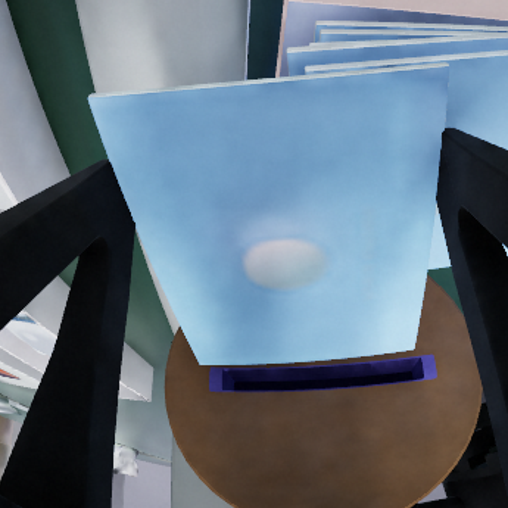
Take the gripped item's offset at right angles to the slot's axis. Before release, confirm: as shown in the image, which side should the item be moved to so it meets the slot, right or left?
Right
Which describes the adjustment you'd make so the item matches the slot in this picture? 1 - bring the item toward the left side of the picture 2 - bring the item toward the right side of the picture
2
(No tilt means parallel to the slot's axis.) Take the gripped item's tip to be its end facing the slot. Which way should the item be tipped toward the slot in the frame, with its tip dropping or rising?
rising
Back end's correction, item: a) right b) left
a
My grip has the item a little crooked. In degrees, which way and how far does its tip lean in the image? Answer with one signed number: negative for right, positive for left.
-1.8°
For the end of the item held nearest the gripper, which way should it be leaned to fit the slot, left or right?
right
